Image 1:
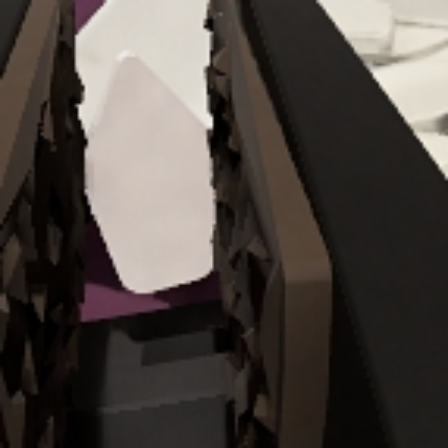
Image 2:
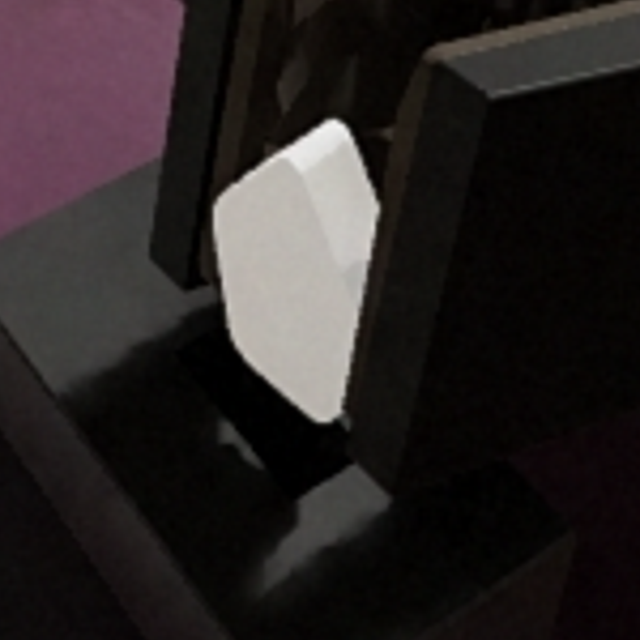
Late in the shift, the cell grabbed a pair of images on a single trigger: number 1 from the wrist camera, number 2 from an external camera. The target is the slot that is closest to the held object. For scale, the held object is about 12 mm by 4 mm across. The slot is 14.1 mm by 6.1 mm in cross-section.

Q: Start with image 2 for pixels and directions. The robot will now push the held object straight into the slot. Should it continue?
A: No. Roll the held object 10° clockwise, as seen from its rear end. Shift the held object 2.2 mm left and 2.4 mm farther from the camera. Then slide it straight in.

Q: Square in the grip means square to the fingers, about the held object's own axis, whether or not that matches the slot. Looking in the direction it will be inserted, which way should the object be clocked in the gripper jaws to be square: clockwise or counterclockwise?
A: Clockwise

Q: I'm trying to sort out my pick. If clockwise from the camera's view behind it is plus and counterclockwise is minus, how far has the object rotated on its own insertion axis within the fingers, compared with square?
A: -9°
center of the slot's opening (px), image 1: (215, 341)
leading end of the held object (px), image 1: (167, 281)
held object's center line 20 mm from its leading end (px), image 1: (132, 67)
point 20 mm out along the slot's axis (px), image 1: (176, 136)
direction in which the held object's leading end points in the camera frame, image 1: [0.16, 0.98, 0.13]
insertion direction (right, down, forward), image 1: [0.19, 0.98, 0.11]
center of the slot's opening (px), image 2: (268, 402)
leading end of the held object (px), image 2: (303, 374)
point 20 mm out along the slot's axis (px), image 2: (274, 208)
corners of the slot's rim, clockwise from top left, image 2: (172, 351), (245, 311), (368, 454), (293, 501)
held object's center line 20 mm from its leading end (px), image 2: (311, 155)
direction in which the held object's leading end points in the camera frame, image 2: [0.00, 0.73, 0.68]
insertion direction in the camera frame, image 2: [-0.01, 0.71, 0.70]
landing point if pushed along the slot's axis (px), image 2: (299, 434)
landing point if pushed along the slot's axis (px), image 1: (181, 348)
